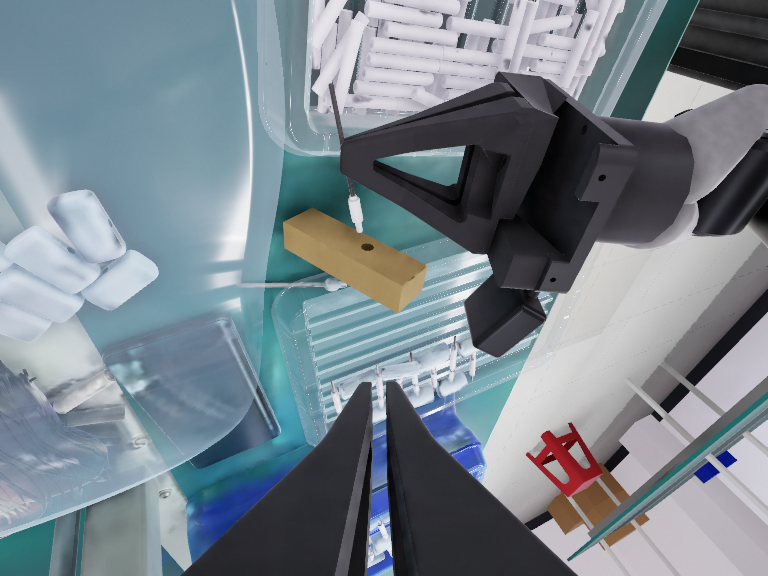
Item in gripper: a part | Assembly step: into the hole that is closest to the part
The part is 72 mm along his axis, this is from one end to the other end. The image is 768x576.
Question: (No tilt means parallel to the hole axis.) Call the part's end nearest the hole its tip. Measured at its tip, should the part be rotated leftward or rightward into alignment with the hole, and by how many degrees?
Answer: Leftward, 14°
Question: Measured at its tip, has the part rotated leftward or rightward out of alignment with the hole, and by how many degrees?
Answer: Rightward, 14°
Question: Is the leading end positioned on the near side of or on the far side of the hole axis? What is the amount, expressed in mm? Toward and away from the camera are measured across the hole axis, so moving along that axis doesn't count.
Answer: far side, 3.6 mm
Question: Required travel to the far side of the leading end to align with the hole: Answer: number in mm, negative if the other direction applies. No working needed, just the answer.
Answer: -3.6
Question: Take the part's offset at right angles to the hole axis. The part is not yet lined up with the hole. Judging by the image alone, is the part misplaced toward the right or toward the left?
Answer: Toward the left
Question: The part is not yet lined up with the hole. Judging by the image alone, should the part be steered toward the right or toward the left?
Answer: Toward the right
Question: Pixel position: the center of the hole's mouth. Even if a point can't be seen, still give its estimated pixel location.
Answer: [367, 247]
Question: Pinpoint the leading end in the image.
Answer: [359, 231]
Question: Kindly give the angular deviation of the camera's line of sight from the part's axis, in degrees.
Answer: 59 degrees
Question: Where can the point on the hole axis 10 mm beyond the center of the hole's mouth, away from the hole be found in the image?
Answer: [369, 231]
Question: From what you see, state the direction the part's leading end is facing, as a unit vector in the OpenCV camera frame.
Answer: [0.13, 0.76, 0.64]
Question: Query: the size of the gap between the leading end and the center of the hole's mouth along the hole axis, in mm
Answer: 6.9 mm
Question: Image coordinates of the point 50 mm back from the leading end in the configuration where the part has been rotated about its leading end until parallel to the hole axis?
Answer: [367, 135]
